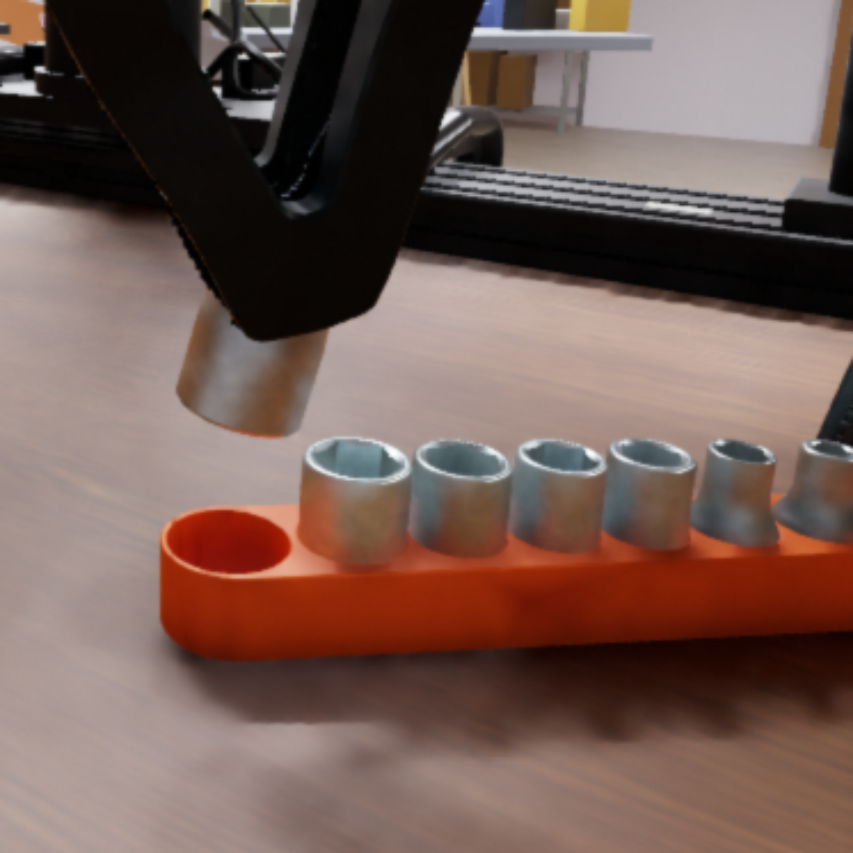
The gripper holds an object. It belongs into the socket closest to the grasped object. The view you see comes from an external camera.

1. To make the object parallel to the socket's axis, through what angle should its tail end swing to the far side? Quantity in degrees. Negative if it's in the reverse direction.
-3

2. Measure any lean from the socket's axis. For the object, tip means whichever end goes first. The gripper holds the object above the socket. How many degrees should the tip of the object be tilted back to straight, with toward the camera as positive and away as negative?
-3°

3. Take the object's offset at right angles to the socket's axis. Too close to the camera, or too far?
Too close.

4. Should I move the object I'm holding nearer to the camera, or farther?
I should move it farther.

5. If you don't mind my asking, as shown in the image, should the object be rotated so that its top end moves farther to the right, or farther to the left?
Its top end should move 14° farther to the left.

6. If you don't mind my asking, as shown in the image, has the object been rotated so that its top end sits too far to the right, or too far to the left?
Its top end sits 14° too far to the right.

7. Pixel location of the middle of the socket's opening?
(228, 540)

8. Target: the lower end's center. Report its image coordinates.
(236, 410)

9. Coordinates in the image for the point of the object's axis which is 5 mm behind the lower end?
(248, 372)

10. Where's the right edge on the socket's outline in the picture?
(290, 544)

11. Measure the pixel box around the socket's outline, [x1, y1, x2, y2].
[167, 510, 290, 573]

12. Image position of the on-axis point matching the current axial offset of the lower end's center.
(233, 400)

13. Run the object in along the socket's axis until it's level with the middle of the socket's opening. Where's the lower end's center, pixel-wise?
(231, 552)

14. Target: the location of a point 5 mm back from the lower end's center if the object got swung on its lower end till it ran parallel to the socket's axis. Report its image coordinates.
(238, 371)

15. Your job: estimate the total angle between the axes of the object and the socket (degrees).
14
